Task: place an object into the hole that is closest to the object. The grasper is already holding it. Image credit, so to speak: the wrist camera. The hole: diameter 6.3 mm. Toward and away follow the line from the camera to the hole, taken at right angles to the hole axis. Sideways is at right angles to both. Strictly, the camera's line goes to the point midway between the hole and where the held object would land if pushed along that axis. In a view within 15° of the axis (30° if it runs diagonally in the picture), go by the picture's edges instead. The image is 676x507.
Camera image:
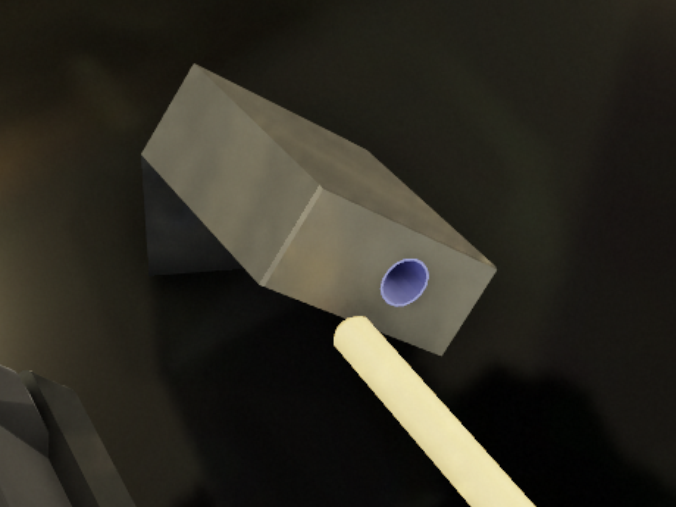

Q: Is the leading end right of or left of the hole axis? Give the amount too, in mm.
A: Left, 9.3 mm
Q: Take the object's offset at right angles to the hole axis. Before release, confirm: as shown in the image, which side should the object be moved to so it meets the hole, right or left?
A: Right
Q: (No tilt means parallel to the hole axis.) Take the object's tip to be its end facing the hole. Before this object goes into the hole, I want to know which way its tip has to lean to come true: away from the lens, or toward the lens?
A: Away from the lens
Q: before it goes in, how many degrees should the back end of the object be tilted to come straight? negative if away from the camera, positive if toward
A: +18°
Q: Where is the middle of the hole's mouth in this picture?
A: (404, 282)
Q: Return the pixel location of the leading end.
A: (346, 327)
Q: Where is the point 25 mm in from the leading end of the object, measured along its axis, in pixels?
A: (465, 463)
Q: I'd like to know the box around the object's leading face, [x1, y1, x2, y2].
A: [328, 311, 364, 342]
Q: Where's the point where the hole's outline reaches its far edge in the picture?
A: (417, 295)
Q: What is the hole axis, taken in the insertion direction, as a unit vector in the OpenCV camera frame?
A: [-0.57, -0.54, 0.62]
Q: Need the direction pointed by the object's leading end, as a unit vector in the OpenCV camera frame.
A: [-0.64, -0.69, 0.34]
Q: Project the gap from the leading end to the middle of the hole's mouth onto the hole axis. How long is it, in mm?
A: 2.8 mm
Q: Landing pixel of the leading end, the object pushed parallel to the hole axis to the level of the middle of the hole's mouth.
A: (336, 316)
